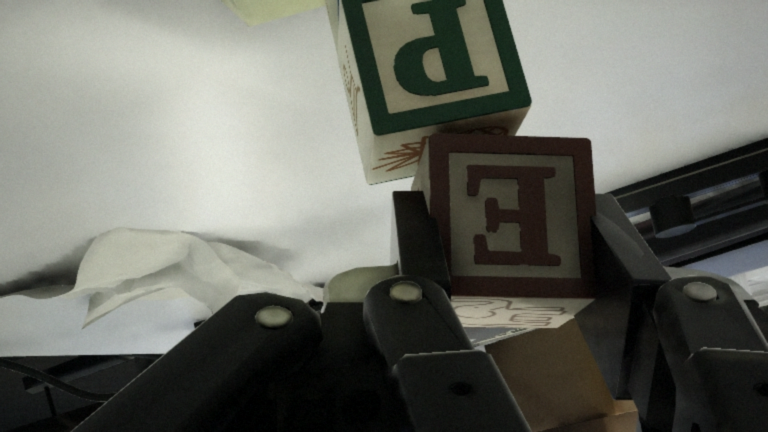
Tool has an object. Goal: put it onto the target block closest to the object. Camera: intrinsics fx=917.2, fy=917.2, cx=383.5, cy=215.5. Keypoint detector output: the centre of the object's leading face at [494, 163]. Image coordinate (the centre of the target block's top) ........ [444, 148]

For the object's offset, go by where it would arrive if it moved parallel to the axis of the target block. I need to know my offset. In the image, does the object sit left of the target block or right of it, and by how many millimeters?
Right of it, 8.5 mm
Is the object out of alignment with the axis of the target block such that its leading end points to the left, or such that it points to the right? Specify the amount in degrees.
12° right
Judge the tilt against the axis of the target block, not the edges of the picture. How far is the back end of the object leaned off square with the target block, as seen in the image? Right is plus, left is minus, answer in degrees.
-12°
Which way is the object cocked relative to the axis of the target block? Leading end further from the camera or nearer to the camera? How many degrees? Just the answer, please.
4° further
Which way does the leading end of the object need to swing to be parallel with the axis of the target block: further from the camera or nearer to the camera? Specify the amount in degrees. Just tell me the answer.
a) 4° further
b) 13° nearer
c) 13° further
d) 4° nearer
d
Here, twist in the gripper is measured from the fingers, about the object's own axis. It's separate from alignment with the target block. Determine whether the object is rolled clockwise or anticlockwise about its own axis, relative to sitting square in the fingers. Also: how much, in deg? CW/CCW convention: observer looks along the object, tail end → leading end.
2° clockwise
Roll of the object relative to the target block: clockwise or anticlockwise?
clockwise
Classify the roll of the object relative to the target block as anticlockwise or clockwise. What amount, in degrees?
2° clockwise
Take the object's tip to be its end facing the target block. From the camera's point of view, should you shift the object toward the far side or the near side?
The near side
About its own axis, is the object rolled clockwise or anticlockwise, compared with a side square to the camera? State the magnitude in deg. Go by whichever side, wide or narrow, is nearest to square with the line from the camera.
12° clockwise
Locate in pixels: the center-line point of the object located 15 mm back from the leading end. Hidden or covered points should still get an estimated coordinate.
[497, 238]
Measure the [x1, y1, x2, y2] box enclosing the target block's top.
[366, 104, 534, 187]
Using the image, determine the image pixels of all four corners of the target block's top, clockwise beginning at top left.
[373, 135], [534, 104], [504, 159], [366, 187]
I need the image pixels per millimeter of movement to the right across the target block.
5.2
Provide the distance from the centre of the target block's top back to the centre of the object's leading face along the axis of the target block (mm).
4.8
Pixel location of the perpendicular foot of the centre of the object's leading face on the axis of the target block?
[450, 171]
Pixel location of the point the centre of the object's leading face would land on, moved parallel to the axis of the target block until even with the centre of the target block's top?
[488, 141]
